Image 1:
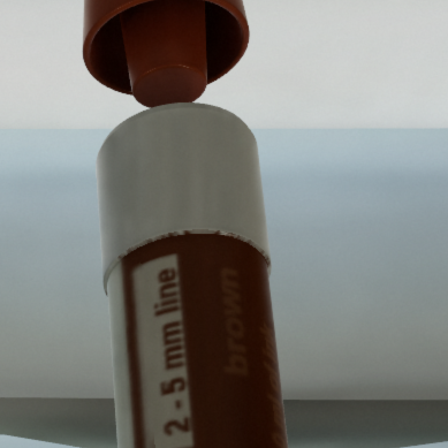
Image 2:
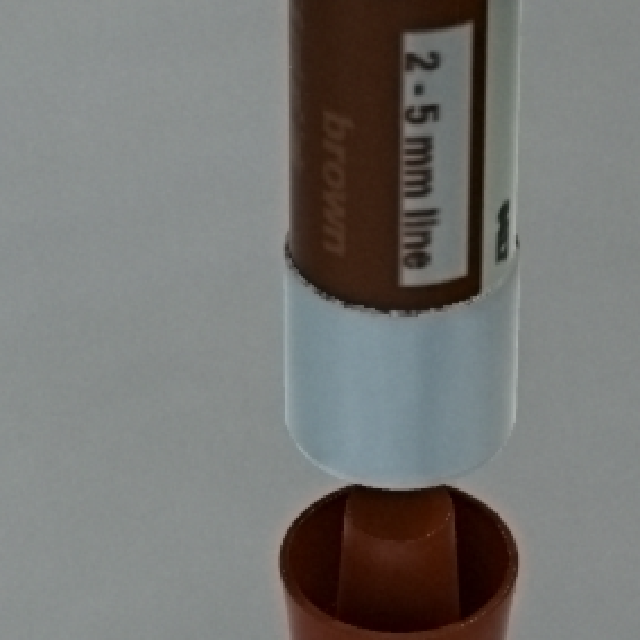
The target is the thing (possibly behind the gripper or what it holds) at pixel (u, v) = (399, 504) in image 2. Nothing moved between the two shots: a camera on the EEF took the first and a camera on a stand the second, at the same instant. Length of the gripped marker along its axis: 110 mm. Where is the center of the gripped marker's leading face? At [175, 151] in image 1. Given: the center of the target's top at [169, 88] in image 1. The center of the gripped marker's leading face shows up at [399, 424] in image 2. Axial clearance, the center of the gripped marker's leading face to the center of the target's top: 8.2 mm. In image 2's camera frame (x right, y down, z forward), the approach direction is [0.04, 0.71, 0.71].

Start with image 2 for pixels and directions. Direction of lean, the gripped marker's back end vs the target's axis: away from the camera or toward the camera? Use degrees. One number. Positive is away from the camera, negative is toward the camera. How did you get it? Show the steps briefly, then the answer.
If it were straight, the gripped marker would be seen about 49° from end-on
It's seen about 53° from end-on
Its back end leans 53 - 49 = 4° away from the camera, so its leading end points toward the camera
Final answer: +4
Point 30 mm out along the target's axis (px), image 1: [194, 327]
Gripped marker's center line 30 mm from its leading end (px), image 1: [198, 387]
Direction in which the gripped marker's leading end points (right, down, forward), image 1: [-0.01, -0.91, 0.42]
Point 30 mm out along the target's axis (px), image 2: [405, 204]
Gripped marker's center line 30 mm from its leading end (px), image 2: [405, 96]
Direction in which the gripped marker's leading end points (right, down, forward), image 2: [0.03, 0.76, 0.65]
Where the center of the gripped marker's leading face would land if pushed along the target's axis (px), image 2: [398, 504]
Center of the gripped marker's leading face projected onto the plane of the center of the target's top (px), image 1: [168, 88]
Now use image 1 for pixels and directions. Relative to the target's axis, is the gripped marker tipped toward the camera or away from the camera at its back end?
Toward
